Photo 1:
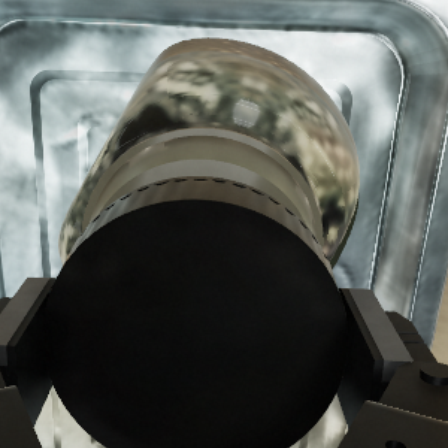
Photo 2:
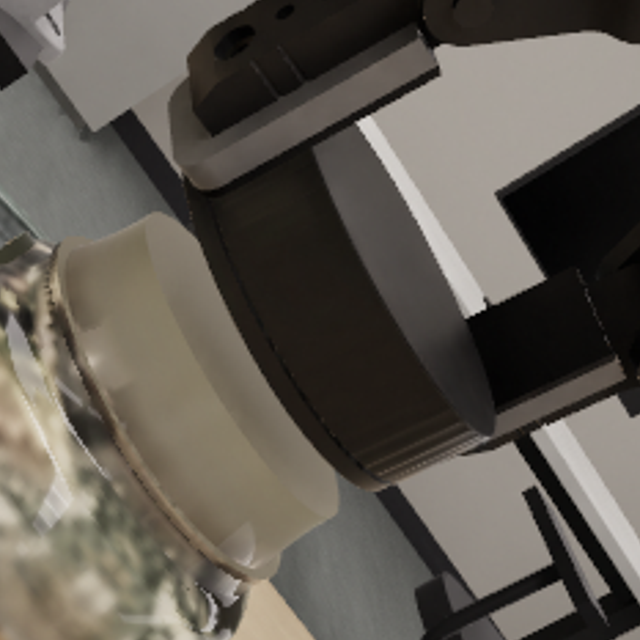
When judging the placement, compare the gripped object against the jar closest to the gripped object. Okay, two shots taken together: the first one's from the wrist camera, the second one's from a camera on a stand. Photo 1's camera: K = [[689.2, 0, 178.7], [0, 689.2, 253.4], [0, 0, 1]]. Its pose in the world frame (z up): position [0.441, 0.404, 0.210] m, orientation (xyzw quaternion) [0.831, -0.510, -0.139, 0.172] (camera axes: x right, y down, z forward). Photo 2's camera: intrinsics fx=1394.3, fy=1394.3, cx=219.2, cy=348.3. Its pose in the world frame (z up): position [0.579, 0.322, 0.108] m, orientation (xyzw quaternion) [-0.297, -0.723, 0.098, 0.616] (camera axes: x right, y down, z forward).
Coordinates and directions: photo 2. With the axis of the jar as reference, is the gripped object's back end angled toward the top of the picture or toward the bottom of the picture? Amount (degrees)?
Down, 4°
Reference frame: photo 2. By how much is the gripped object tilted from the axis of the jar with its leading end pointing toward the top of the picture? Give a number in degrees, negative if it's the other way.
4
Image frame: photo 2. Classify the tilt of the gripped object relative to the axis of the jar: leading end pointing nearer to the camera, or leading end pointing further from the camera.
Further
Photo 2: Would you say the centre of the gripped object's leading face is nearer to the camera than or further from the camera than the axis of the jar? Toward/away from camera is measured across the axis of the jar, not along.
Further
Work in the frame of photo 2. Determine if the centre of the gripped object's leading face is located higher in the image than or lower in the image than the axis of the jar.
Higher
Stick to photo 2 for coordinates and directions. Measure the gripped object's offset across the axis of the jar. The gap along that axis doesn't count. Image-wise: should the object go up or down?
Down
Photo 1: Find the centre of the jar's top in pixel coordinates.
[199, 269]
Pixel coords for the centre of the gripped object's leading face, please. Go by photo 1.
[197, 310]
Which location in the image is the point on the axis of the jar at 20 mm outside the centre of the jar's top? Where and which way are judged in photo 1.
[196, 311]
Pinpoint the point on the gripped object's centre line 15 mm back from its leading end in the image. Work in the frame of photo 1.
[195, 339]
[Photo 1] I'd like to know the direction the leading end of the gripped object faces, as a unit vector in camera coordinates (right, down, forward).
[0.05, -0.33, 0.94]
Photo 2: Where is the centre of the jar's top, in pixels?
[246, 361]
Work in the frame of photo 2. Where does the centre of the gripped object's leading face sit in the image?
[290, 308]
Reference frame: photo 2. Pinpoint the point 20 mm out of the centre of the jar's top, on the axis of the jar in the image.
[355, 295]
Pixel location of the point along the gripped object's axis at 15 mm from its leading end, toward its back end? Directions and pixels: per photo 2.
[374, 264]
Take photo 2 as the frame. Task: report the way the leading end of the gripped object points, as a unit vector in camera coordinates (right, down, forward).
[-0.84, 0.44, 0.30]
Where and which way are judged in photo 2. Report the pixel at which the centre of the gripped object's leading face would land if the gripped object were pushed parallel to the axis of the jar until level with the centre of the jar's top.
[239, 339]
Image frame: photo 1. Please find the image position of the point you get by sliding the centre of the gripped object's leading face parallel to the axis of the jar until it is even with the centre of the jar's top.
[198, 290]
